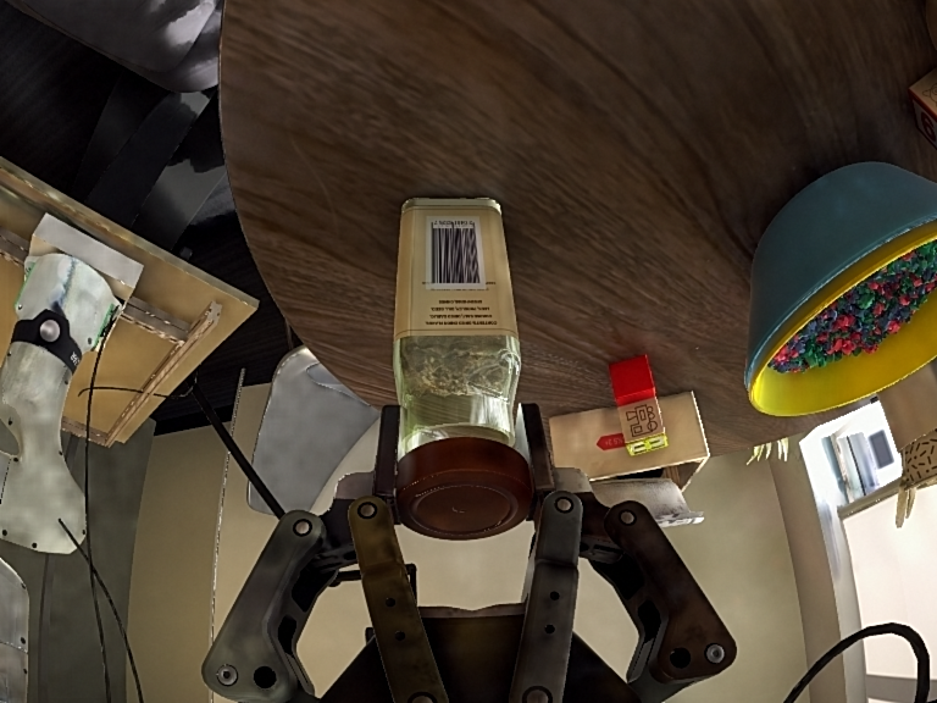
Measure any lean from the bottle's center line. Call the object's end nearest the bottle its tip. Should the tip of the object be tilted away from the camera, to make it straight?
No

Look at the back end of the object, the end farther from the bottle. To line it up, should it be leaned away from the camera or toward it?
Away

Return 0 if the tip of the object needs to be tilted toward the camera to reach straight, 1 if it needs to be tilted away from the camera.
0
